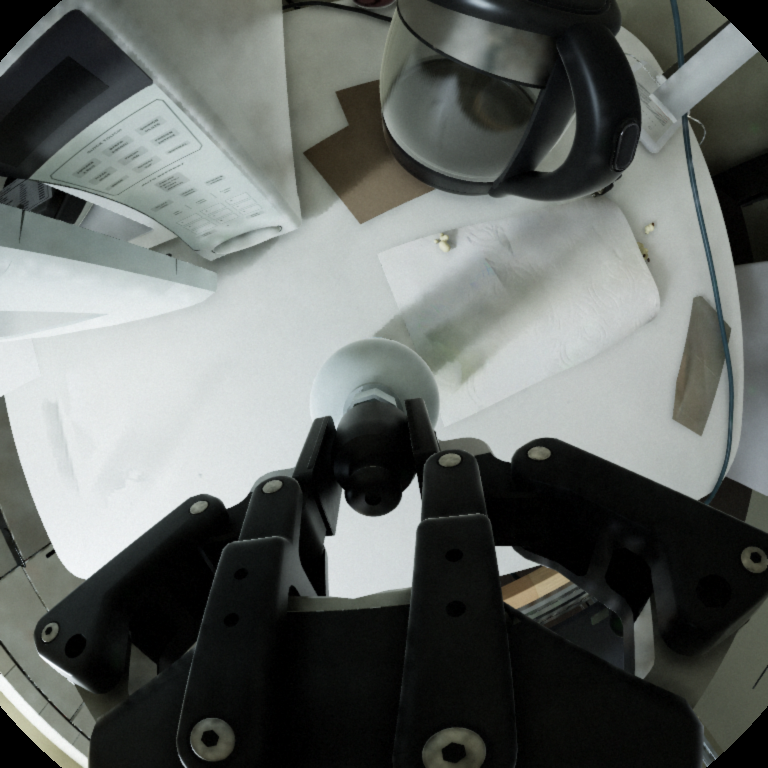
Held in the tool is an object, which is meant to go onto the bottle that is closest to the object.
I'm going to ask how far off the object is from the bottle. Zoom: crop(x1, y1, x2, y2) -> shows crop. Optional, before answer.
crop(290, 370, 440, 520)
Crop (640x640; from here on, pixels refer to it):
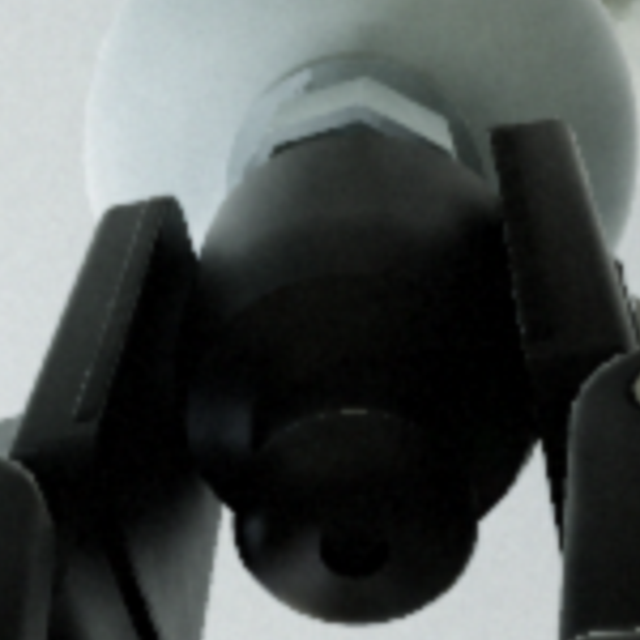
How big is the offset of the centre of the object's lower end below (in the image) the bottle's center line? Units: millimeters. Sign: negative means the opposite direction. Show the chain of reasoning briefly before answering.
Leading end at (363, 280), bottle at (348, 230)
Gap along the axis ≈ 5.8 mm
Pushed straight on, it lands at (365, 262)
Its miss has a component of 31.3 px down in the image
Scale that way ≈ 11.04 px/mm
Offset = 31.3 / 11.04 = 2.8 mm
Final answer: +2.8
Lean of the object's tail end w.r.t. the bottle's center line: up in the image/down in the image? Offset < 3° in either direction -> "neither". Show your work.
Leading end at (363, 280)
30 mm back along its center line: (356, 489)
If it were straight, that would be at (350, 409)
The difference has a component of 83.3 px down in the image
At about 14.06 px/mm, that's 83.3 / 14.06 = 5.9 mm
Its tail end leans asin(5.9 / 30) = 11° that way, so its leading end points up in the image
Final answer: down
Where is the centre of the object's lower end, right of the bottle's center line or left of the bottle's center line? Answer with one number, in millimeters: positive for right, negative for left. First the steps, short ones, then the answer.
Leading end at (363, 280), bottle at (348, 230)
Gap along the axis ≈ 5.8 mm
Pushed straight on, it lands at (365, 262)
Its miss has a component of 16.7 px right
Scale that way ≈ 11.44 px/mm
Offset = 16.7 / 11.44 = 1.5 mm
Final answer: +1.5
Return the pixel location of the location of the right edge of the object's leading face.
(528, 279)
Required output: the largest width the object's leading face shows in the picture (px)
328 px
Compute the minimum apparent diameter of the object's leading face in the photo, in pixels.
289 px
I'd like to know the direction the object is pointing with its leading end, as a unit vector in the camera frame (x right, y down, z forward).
[-0.01, -0.32, 0.95]
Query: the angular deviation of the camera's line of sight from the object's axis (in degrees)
28°
